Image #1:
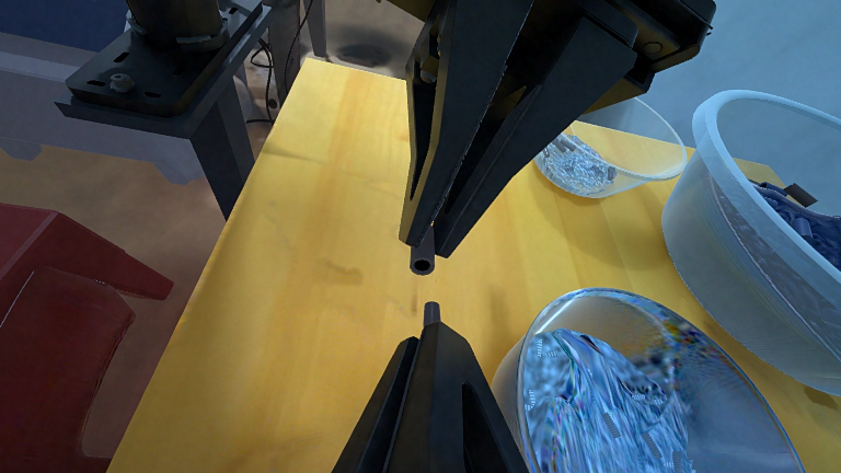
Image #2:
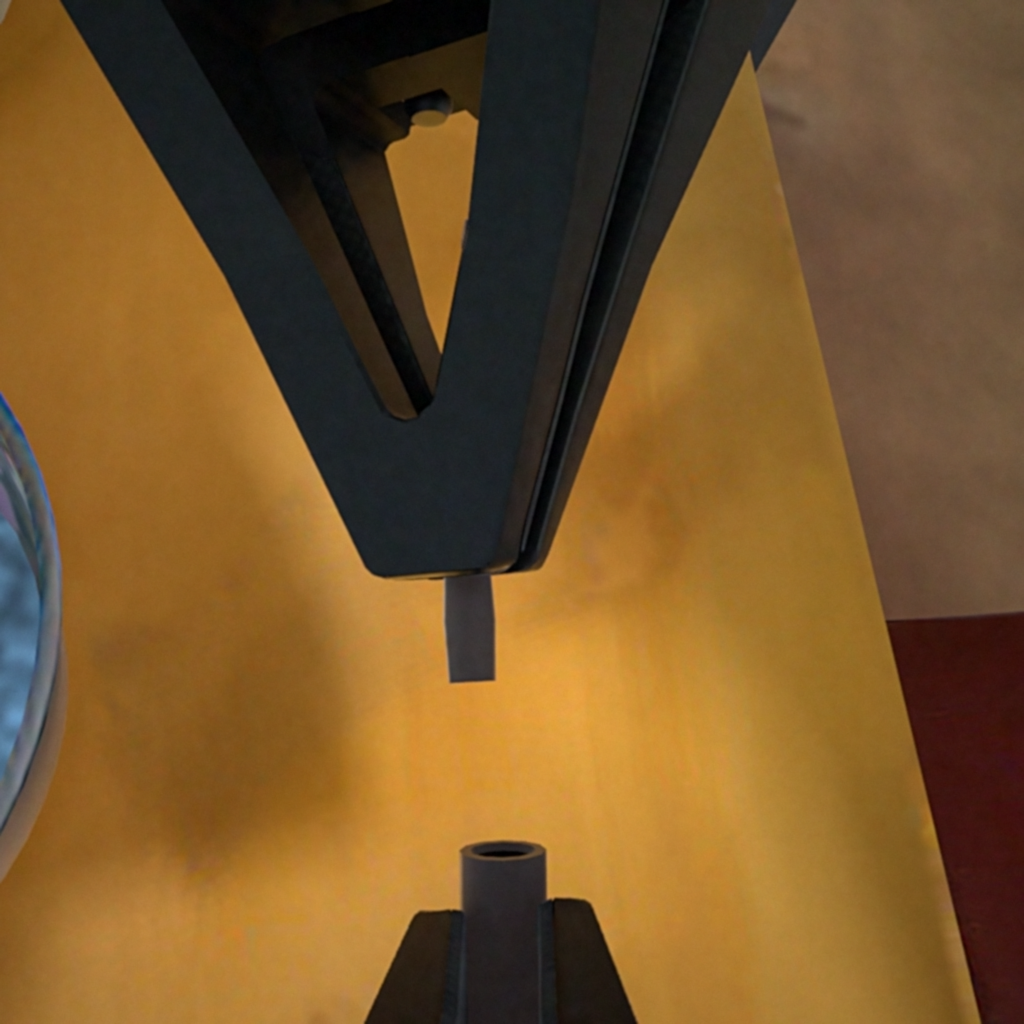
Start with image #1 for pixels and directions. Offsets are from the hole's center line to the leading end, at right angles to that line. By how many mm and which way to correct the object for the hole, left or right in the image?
3.4 mm left
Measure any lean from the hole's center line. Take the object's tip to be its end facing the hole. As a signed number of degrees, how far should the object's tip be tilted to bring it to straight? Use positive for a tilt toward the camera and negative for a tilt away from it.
-5°
